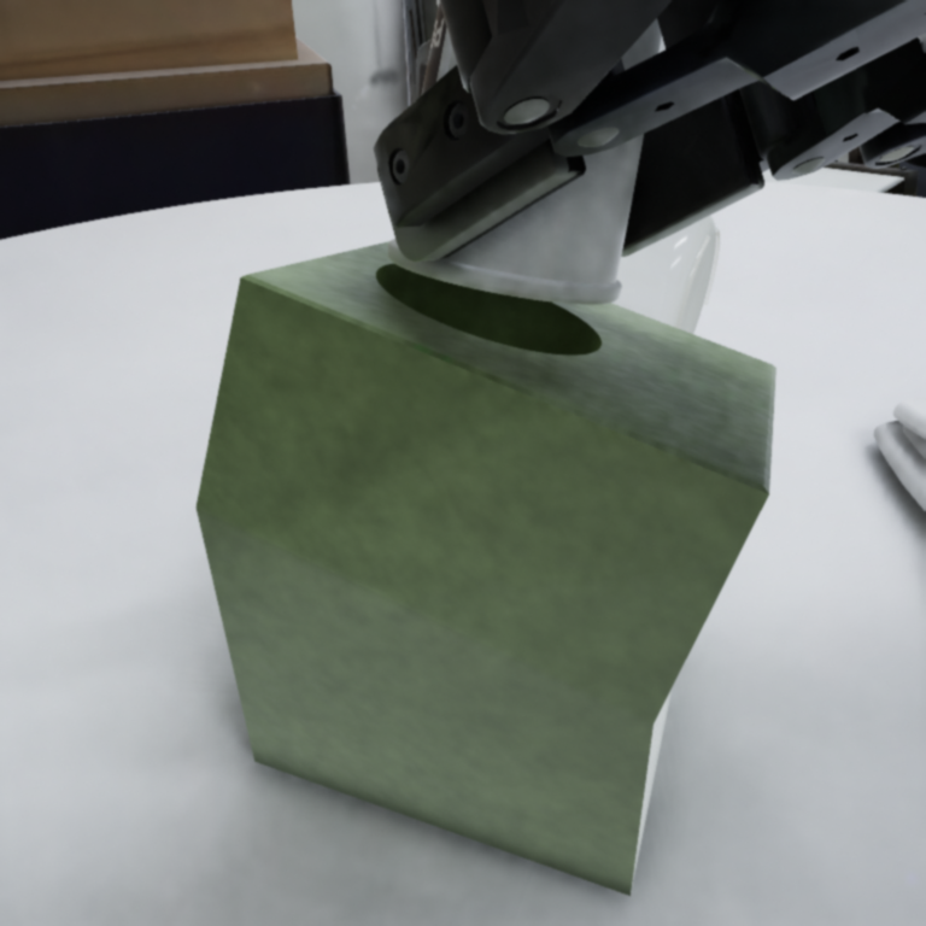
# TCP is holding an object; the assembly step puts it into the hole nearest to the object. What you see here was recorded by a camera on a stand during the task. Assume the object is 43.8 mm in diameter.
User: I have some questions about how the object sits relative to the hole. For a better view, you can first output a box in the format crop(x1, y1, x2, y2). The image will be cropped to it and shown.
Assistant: crop(260, 100, 700, 540)
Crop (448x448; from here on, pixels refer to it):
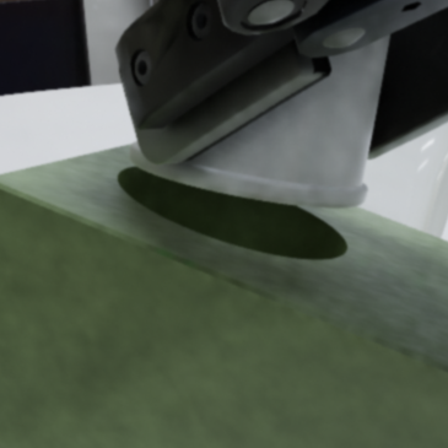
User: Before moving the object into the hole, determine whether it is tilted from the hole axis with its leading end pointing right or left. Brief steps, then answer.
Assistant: Leading end at [245, 183]
10 mm back along its center line: [257, 128]
If it were straight, that would be at [262, 130]
The difference has a component of 6.0 px left
At about 5.56 px/mm, that's 6.0 / 5.56 = 1.1 mm
Its rear end leans asin(1.1 / 10) = 6° that way, so its leading end points right
Final answer: Right
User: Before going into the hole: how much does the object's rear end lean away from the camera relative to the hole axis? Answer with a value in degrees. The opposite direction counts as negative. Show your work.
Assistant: If it were straight, the object would be seen about 78° from end-on
It's seen about 82° from end-on
Its rear end leans 82 - 78 = 4° farther from the camera, so its leading end points closer to the camera
Final answer: 4
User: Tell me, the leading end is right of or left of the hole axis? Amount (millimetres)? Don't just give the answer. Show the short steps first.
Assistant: Leading end at [245, 183], hole at [233, 209]
Gap along the axis ≈ 5.3 mm
Pushed straight in, it lands at [237, 210]
Its miss has a component of 3.5 px right
Scale that way ≈ 5.37 px/mm
Offset = 3.5 / 5.37 = 0.7 mm
Final answer: 0.7 mm right
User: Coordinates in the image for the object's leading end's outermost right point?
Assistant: [362, 207]
